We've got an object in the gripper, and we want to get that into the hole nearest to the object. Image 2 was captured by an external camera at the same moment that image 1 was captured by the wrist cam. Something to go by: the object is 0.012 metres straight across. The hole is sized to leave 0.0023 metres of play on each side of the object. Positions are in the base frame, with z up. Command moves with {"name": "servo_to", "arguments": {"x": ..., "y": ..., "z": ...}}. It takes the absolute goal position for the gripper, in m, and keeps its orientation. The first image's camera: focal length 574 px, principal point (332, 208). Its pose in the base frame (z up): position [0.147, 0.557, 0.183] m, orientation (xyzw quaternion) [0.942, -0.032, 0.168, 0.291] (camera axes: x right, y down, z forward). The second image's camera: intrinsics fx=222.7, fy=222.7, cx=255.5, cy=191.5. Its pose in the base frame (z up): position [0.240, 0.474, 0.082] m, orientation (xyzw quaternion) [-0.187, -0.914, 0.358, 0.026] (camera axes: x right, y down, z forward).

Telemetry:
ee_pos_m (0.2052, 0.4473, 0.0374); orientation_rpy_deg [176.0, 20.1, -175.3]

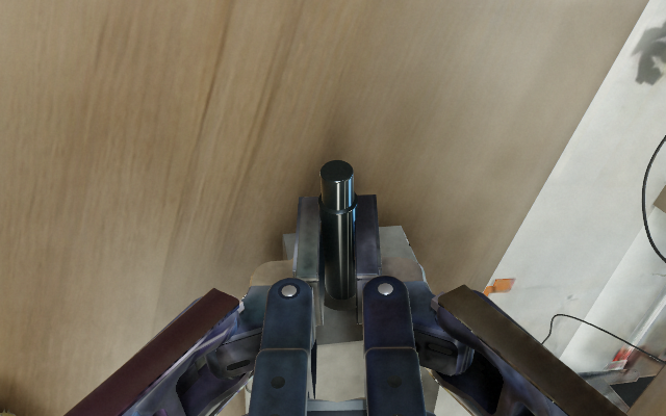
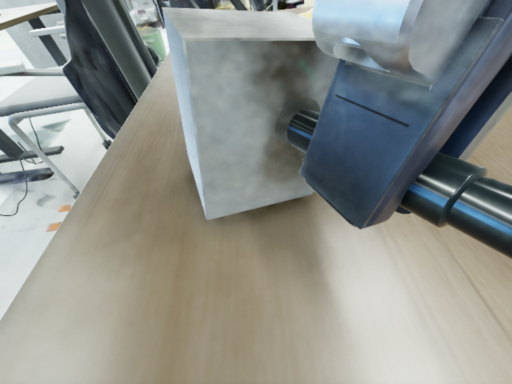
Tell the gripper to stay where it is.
{"name": "servo_to", "arguments": {"x": 0.2052, "y": 0.4473, "z": 0.0374}}

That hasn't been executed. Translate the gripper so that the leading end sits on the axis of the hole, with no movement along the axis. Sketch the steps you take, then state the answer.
Now at (0.2052, 0.4473, 0.0374)
Move by (-0.0005, 0.0000, 0.0003)
x: 0.2052 - 0.0005 = 0.2047
y: 0.4473 + 0.0000 = 0.4473
z: 0.0374 + 0.0003 = 0.0377
Answer: {"name": "servo_to", "arguments": {"x": 0.2047, "y": 0.4473, "z": 0.0377}}
